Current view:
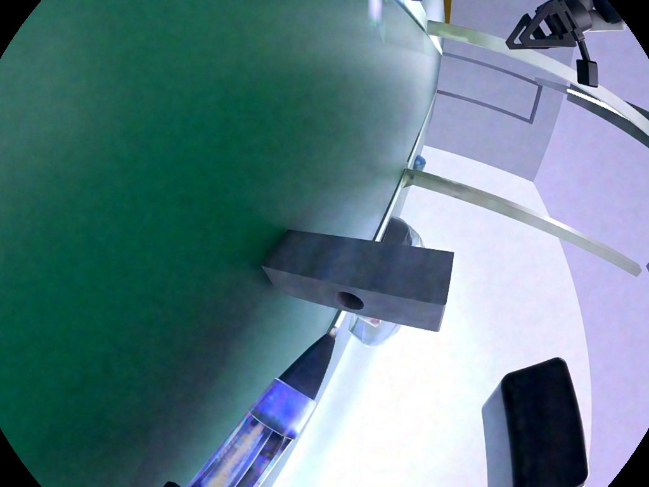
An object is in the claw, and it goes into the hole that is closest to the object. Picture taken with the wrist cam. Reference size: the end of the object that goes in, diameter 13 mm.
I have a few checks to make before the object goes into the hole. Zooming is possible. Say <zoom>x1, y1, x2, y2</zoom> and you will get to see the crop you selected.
<zoom>240, 260, 440, 460</zoom>
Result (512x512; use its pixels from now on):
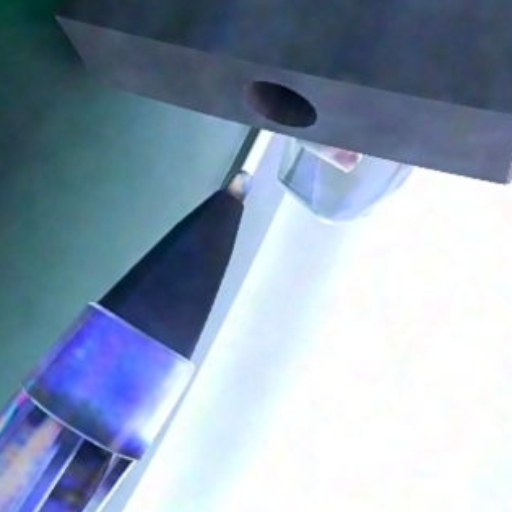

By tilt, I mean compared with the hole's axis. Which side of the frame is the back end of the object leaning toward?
Left

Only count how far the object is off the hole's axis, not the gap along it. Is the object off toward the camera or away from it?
away

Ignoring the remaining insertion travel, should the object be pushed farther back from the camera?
No.

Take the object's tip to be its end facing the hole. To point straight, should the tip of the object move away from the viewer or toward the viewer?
away

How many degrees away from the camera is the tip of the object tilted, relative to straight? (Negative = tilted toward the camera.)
-3.1°

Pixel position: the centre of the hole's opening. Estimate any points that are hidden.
[279, 105]

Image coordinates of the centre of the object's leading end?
[246, 173]

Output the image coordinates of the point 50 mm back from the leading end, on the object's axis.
[83, 417]

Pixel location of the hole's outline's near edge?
[287, 87]

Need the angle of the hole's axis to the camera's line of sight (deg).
62.8°

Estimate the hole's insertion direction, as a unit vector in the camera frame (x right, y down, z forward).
[0.42, -0.69, 0.59]

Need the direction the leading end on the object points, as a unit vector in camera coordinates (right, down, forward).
[0.51, -0.68, 0.52]

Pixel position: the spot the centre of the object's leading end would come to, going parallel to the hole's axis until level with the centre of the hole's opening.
[275, 110]

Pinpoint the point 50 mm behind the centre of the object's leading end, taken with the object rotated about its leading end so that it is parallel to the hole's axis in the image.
[111, 435]
